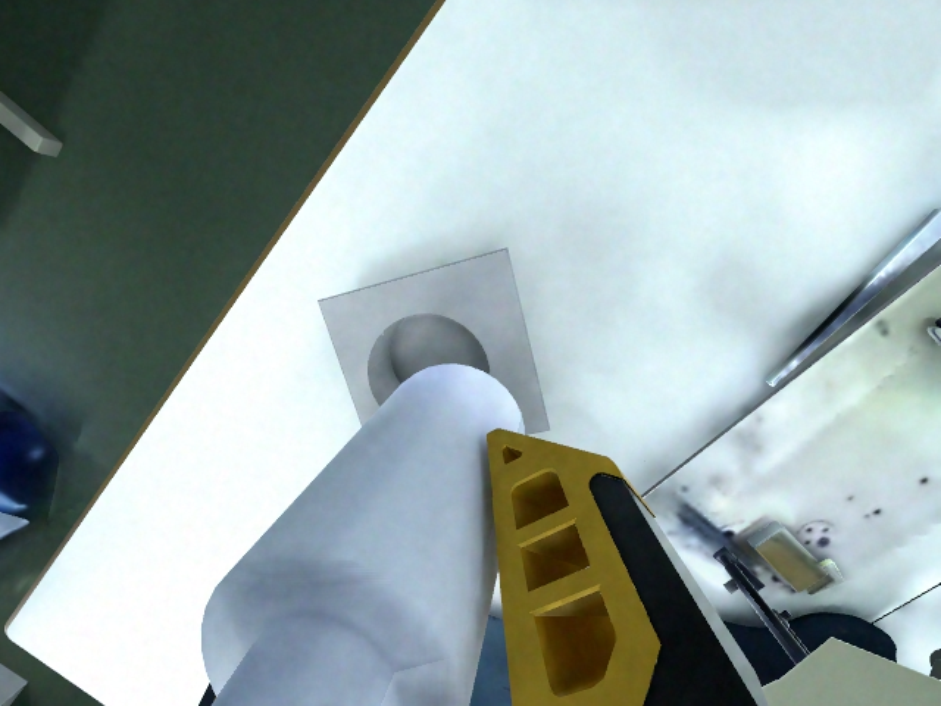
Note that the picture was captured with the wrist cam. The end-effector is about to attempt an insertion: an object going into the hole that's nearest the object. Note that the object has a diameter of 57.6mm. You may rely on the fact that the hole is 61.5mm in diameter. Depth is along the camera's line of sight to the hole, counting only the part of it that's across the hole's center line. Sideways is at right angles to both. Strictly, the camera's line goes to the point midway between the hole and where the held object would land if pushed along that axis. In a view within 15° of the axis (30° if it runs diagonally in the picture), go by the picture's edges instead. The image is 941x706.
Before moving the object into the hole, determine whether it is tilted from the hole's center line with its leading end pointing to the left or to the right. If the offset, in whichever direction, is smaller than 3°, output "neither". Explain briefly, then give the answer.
Leading end at (453, 433)
50 mm back along its center line: (416, 504)
If it were straight, that would be at (430, 514)
The difference has a component of 17.0 px to the left
At about 3.65 px/mm, that's 17.0 / 3.65 = 4.7 mm
Its back end leans asin(4.7 / 50) = 5° that way, so its leading end points to the right
Answer: Right

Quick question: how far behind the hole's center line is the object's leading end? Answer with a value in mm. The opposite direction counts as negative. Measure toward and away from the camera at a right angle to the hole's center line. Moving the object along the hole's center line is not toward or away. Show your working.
Leading end at (453, 433), hole at (428, 375)
Gap along the axis ≈ 34.5 mm
Pushed straight in, it lands at (462, 402)
Its miss has a component of 10.6 px away from the viewer
Scale that way ≈ 1.89 px/mm
Offset = 10.6 / 1.89 = 5.6 mm
Answer: +5.6

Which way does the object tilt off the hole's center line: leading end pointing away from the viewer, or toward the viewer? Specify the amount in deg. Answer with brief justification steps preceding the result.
Leading end at (453, 433)
50 mm back along its center line: (416, 504)
If it were straight, that would be at (430, 514)
The difference has a component of 3.4 px toward the viewer
At about 3.15 px/mm, that's 3.4 / 3.15 = 1.1 mm
Its back end leans asin(1.1 / 50) = 1° that way, so its leading end points away from the viewer
Answer: Away, 1°

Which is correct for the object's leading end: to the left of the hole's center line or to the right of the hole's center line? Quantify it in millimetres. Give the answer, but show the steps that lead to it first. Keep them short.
Leading end at (453, 433), hole at (428, 375)
Gap along the axis ≈ 34.5 mm
Pushed straight in, it lands at (462, 402)
Its miss has a component of 42.1 px to the right
Scale that way ≈ 2.01 px/mm
Offset = 42.1 / 2.01 = 20.9 mm
Answer: Right, 20.9 mm

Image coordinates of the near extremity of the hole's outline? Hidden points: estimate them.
(452, 319)

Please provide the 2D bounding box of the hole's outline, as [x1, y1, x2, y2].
[367, 313, 489, 432]

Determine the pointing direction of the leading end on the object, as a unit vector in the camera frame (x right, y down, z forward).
[0.16, -0.17, 0.97]

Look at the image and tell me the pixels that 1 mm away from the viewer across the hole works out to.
1.9

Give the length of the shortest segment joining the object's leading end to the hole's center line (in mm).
21.7 mm
